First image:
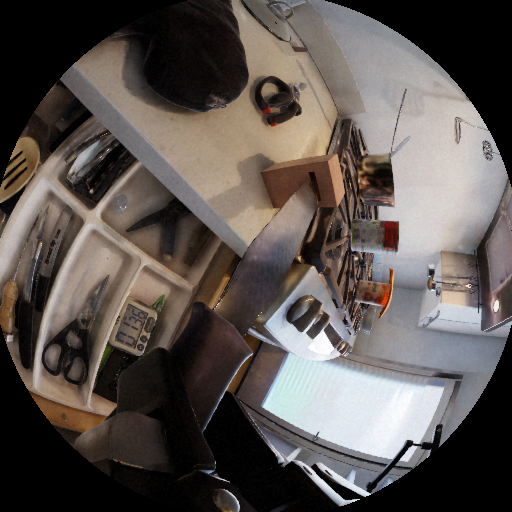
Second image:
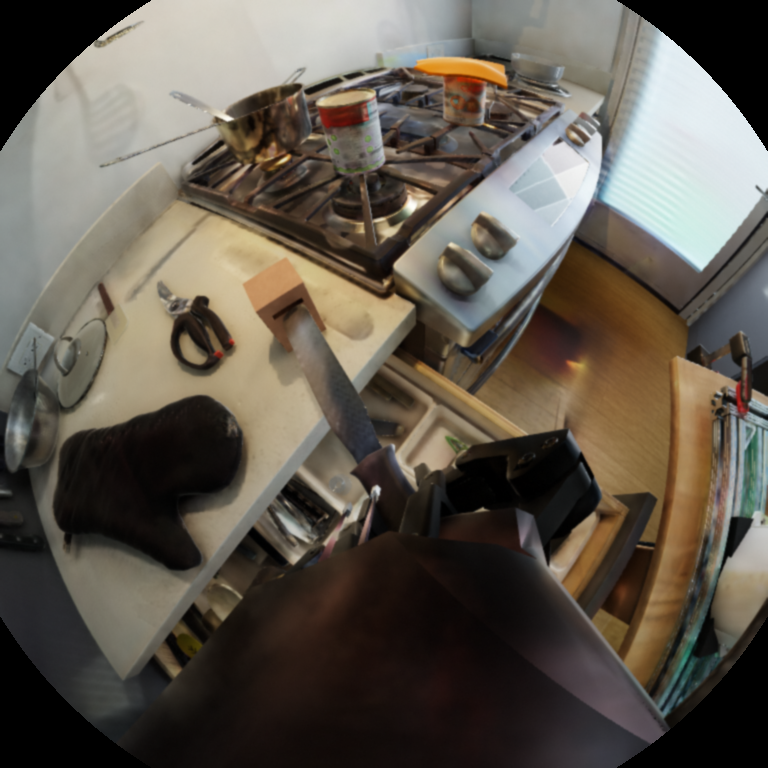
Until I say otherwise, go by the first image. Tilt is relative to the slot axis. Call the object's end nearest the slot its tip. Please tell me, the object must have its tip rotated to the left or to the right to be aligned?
To the right.

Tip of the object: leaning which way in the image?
Left

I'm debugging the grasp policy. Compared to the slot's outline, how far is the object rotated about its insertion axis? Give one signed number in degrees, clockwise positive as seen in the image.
-13.4°

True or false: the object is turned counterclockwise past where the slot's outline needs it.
True

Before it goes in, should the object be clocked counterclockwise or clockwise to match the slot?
clockwise

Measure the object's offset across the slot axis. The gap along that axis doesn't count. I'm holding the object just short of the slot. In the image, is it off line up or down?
down

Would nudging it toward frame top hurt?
No

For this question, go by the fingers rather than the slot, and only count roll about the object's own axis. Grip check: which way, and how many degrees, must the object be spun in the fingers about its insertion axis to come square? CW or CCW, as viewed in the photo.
CW 4.9°

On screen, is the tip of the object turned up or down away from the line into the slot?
down

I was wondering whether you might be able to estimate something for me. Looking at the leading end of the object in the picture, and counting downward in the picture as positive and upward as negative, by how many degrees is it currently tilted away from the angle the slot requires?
+5.8°

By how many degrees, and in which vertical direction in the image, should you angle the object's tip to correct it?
5.8° up
